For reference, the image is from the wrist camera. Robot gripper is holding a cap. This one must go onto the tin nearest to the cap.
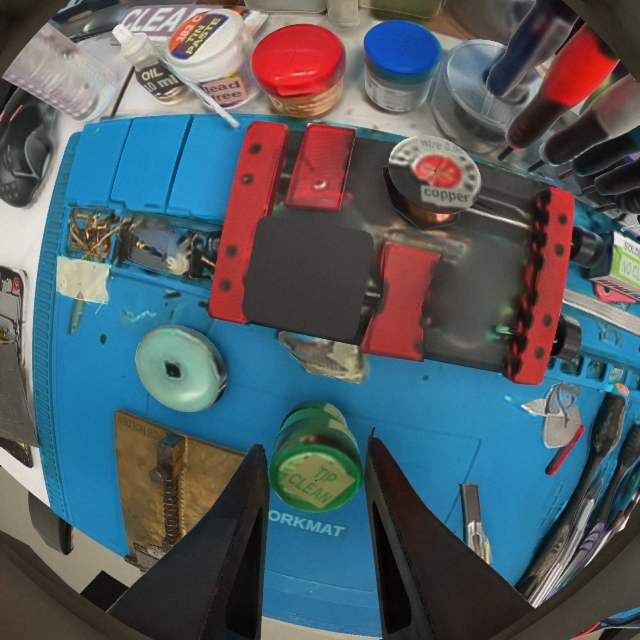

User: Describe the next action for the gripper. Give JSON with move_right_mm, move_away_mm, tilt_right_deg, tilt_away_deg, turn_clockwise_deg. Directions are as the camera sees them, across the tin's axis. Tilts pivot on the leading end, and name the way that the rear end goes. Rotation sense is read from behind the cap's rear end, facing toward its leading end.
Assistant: {"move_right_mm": -3.1, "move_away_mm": 3.1, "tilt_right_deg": -7, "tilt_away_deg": 1, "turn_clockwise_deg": 0}

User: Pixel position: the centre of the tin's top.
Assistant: (307, 452)

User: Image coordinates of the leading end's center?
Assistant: (316, 454)

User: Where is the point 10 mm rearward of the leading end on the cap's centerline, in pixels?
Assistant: (316, 468)

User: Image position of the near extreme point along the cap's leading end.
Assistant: (327, 417)

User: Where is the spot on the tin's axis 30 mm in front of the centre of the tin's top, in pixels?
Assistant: (292, 498)

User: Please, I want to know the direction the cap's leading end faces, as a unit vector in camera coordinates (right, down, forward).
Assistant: [0.00, -0.10, 1.00]

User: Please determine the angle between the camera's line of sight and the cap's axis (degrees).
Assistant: 29

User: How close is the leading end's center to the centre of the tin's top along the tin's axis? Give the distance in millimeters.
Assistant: 4.9 mm

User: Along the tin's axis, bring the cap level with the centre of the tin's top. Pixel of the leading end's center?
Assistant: (318, 448)
